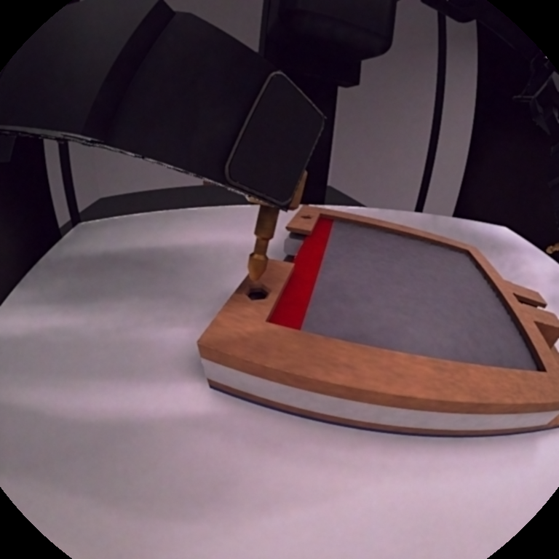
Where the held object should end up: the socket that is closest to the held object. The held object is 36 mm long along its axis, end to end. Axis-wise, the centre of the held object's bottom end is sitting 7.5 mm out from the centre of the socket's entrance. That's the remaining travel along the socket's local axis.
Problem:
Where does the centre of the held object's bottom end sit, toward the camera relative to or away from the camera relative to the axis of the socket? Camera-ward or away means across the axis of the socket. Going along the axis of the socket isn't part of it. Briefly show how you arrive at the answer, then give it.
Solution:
Lower end at [254, 279], socket at [257, 291]
Gap along the axis ≈ 7.5 mm
Pushed straight in, it lands at [254, 298]
Its miss has a component of 6.8 px toward the camera
Scale that way ≈ 1.81 px/mm
Offset = 6.8 / 1.81 = 3.8 mm
=> Toward
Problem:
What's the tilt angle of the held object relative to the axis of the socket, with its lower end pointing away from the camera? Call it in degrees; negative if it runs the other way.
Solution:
-14
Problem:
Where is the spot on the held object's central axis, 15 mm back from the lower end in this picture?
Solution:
[264, 233]
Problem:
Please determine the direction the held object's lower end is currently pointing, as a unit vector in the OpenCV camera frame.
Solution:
[-0.23, 0.92, 0.32]
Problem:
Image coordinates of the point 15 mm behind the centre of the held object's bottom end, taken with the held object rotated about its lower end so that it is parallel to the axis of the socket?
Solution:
[254, 235]
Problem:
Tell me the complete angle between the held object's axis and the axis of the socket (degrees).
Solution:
17
